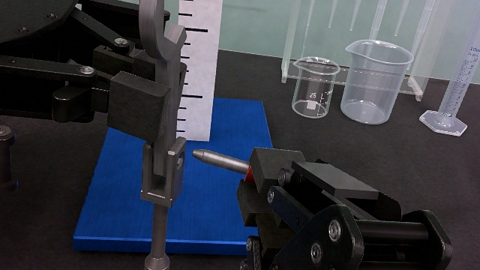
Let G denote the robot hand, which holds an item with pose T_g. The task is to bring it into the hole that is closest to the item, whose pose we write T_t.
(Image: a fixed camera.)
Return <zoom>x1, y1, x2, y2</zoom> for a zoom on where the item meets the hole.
<zoom>150, 90, 270, 210</zoom>
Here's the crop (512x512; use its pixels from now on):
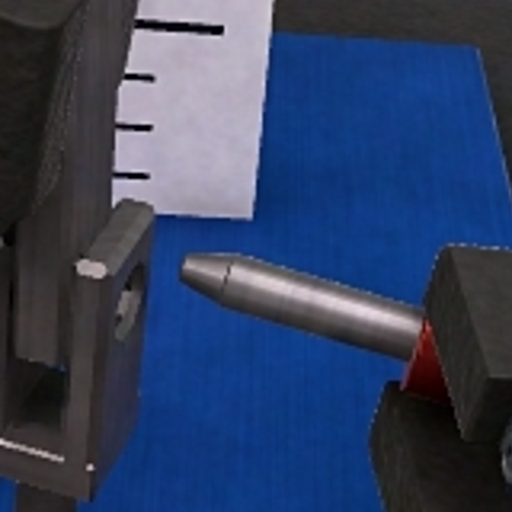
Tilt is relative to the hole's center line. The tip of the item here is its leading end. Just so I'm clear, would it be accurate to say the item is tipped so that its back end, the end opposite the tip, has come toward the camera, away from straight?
No
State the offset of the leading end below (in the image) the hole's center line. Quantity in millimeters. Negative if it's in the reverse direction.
-4.1
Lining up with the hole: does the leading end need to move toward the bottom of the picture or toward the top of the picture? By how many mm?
Down, 4.1 mm
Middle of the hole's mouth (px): (129, 300)
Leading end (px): (181, 266)
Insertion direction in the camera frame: [-0.96, -0.26, 0.14]
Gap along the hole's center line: 3.3 mm
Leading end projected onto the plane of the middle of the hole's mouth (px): (145, 256)
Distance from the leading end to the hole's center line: 4.3 mm
